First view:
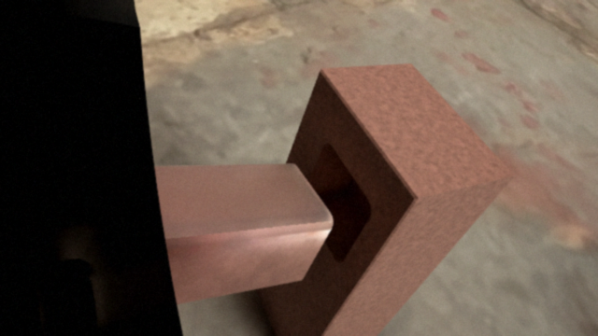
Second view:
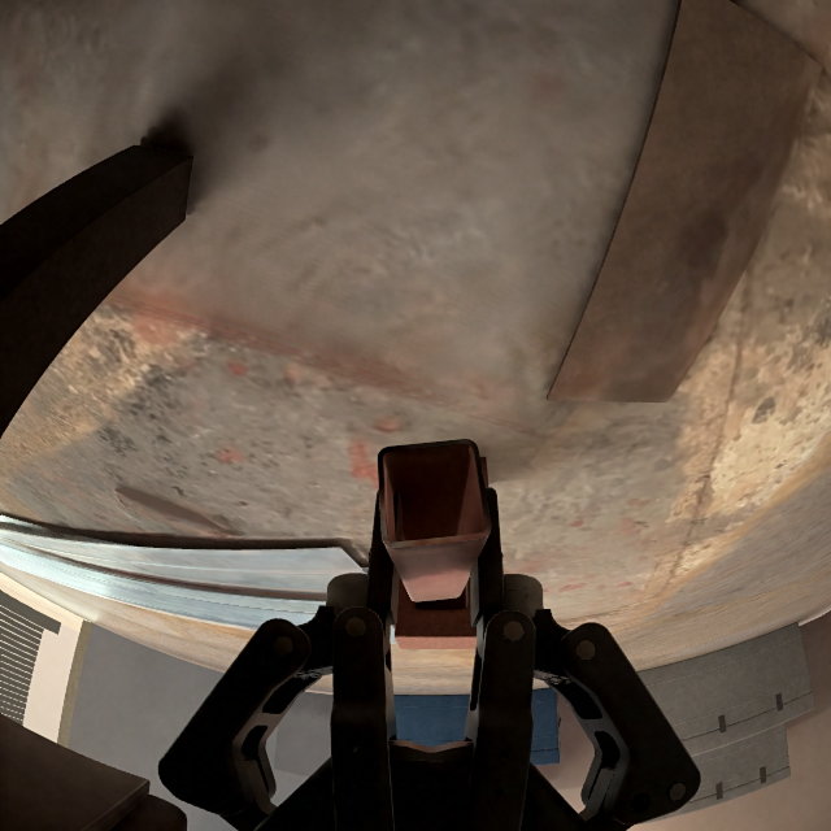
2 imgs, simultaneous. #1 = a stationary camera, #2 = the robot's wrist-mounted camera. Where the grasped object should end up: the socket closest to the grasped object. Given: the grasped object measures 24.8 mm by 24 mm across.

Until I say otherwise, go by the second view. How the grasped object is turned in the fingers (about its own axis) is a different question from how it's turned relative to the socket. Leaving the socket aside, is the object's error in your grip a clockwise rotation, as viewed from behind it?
No

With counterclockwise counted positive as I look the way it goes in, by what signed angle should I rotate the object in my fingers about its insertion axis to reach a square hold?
-7°

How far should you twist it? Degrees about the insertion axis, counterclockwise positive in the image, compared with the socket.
-6

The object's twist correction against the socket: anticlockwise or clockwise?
The twist correction is clockwise.

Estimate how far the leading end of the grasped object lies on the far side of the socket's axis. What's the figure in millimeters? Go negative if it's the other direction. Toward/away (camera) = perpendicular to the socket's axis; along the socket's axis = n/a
-0.1

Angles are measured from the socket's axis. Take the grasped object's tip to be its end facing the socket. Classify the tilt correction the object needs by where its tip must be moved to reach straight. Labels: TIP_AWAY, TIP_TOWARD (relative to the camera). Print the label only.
TIP_TOWARD

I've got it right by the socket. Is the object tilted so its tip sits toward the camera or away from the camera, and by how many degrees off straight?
Tip away from the camera, 10°

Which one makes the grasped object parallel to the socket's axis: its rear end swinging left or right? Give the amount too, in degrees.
0°

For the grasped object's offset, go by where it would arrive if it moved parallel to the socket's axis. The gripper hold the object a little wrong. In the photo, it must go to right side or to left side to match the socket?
Right side

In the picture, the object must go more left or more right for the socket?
More right
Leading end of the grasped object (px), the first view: (296, 221)
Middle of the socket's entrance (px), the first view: (333, 203)
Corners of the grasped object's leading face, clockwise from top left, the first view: (292, 159), (336, 220), (299, 285), (262, 222)
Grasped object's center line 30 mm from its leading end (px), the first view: (193, 232)
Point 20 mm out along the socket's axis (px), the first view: (272, 217)
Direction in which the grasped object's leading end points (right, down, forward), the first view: [0.81, -0.02, 0.59]
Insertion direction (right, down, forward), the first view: [0.86, -0.15, 0.49]
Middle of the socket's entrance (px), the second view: (440, 583)
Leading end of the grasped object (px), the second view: (433, 574)
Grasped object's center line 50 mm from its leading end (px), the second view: (433, 549)
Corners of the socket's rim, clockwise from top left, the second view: (414, 558), (467, 558), (468, 609), (412, 609)
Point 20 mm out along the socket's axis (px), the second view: (440, 569)
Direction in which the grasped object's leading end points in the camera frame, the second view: [0.04, 0.53, 0.85]
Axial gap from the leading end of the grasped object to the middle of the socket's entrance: 14.1 mm
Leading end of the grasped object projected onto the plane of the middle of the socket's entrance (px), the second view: (434, 583)
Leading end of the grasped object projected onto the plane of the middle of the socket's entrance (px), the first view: (338, 212)

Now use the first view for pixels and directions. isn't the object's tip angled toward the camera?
no

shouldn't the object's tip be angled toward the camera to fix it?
yes
